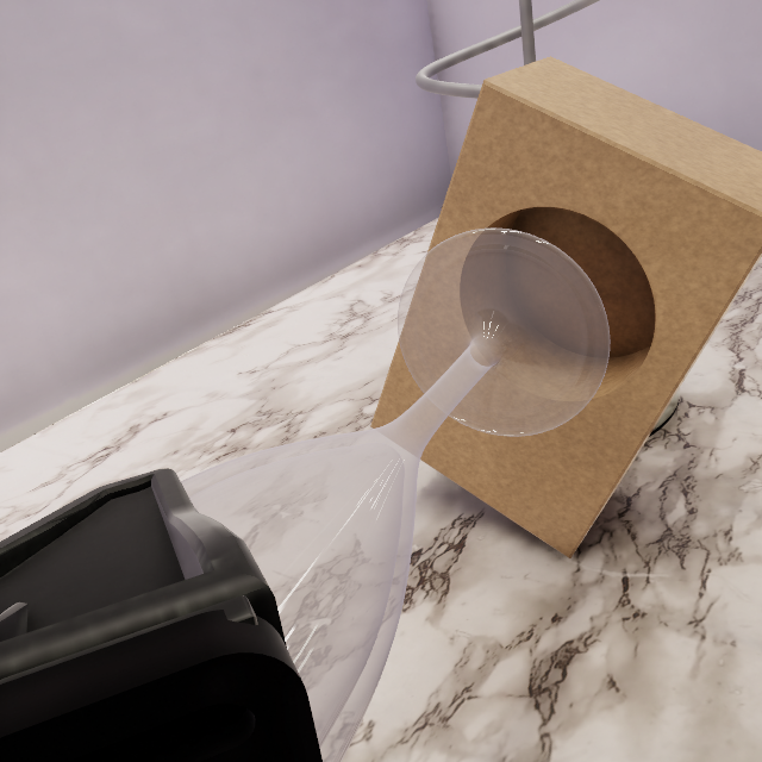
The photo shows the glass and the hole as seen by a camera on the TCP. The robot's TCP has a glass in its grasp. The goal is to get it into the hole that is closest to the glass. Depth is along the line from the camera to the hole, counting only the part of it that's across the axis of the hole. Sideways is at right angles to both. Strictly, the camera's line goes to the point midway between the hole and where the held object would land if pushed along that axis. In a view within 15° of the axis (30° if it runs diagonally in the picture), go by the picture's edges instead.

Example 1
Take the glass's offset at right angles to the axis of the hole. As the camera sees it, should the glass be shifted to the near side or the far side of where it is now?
the near side
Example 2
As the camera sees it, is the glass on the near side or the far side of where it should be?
the far side
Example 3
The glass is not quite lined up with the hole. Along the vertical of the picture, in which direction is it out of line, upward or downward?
Upward
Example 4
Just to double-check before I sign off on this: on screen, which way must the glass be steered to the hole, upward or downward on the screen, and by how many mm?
Downward, 4.8 mm
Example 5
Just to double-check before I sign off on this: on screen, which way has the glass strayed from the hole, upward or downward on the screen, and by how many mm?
Upward, 4.8 mm
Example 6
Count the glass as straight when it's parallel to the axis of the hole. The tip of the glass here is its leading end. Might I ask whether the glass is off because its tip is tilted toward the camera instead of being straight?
No
